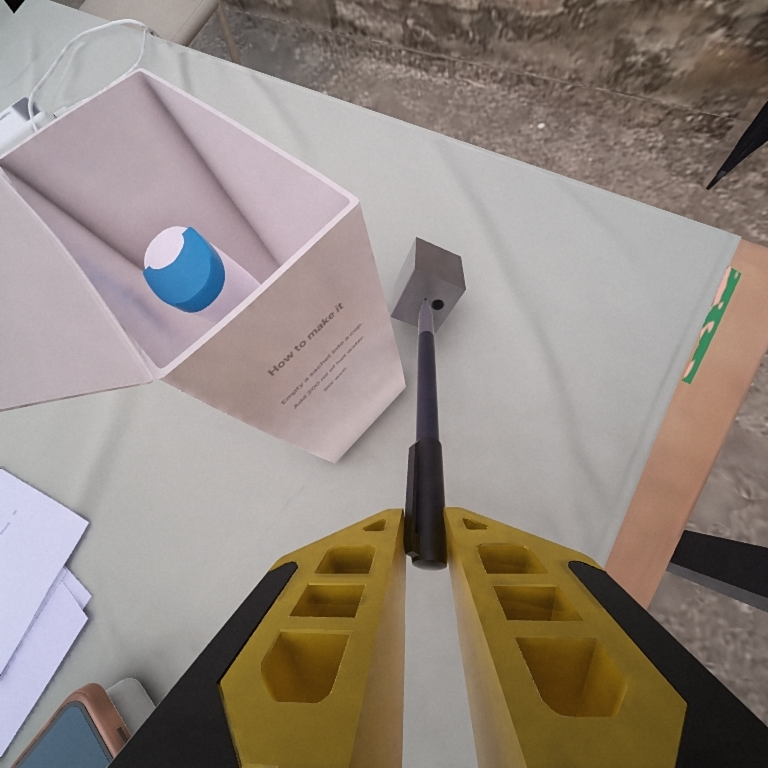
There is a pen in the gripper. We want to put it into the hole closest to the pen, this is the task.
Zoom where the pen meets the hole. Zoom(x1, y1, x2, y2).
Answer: zoom(370, 250, 470, 350)
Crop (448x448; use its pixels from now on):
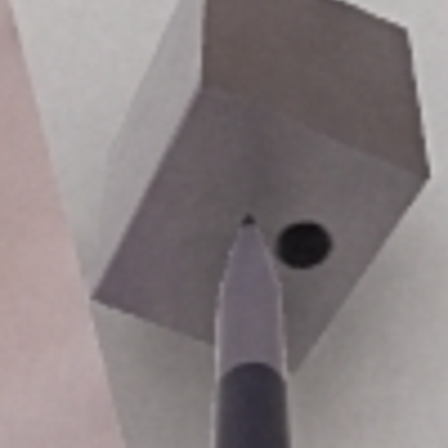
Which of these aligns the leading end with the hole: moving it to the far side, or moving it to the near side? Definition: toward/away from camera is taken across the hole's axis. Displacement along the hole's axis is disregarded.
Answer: Far side
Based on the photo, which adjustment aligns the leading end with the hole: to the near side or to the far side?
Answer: Far side
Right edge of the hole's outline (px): (331, 243)
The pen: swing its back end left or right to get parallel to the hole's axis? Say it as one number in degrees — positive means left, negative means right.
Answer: 0.4
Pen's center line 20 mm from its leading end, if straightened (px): (248, 305)
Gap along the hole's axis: 1.2 mm
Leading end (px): (248, 216)
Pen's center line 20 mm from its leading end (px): (249, 293)
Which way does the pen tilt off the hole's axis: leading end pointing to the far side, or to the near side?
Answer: Far side
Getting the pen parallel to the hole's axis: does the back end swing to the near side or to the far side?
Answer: Far side
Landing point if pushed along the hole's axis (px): (248, 211)
